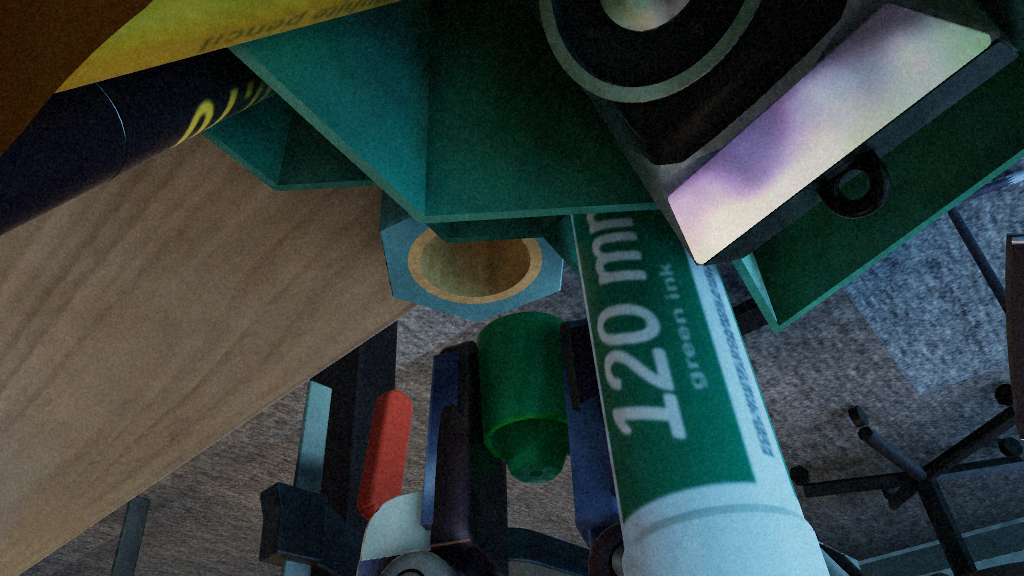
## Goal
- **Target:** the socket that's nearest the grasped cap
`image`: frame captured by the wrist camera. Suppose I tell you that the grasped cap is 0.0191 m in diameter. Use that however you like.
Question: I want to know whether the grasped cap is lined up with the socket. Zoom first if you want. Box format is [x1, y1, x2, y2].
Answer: [340, 160, 700, 520]
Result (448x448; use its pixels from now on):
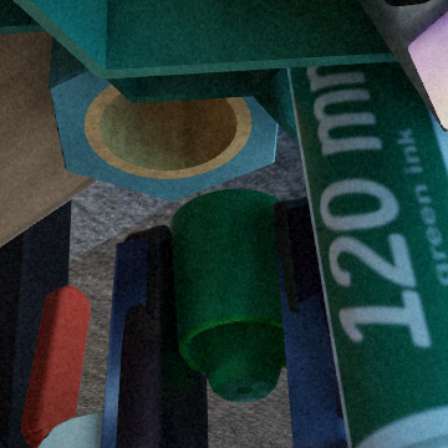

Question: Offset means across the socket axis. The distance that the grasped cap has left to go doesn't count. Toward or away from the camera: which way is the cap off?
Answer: Away from the camera

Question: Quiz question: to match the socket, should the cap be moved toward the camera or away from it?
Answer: Toward it

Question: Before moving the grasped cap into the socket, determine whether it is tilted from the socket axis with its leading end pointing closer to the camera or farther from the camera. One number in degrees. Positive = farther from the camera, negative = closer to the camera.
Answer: 1

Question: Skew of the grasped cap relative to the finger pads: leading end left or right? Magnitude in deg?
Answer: left, 1 degree

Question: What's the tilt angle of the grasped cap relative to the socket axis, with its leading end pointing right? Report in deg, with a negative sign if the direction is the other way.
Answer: 0

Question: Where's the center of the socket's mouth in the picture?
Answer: (168, 128)

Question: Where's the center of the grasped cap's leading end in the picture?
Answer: (231, 226)

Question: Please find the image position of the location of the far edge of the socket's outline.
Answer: (172, 170)

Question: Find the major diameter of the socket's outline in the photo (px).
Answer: 137 px

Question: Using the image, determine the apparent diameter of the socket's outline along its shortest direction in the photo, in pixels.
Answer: 90 px

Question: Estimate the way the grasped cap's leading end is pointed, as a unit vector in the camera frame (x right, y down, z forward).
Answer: [-0.05, -0.77, 0.64]

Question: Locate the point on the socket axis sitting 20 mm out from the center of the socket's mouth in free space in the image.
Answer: (171, 235)

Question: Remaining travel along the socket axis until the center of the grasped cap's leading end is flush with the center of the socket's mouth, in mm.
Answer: 13.6 mm

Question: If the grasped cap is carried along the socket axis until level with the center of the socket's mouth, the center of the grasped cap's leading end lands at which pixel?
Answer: (226, 156)
